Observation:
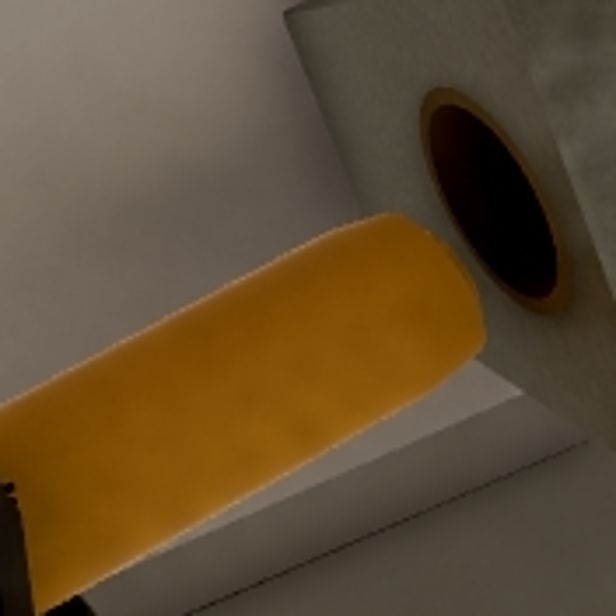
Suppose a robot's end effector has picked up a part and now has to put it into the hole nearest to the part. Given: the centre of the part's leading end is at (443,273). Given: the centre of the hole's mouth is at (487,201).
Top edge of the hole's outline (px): (436,107)
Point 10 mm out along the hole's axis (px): (385,243)
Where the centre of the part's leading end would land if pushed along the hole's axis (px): (488,255)
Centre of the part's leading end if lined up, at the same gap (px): (440,220)
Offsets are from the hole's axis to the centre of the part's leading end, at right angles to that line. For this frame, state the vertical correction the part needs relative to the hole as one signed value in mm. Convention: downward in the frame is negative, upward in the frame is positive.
+4.7 mm
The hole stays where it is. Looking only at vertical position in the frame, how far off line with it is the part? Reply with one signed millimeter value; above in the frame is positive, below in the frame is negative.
-4.7 mm
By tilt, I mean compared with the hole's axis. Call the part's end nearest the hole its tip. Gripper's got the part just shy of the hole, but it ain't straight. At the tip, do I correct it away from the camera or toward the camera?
Toward
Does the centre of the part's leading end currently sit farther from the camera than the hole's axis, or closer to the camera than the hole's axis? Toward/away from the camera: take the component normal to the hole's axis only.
Farther
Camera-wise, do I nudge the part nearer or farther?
nearer
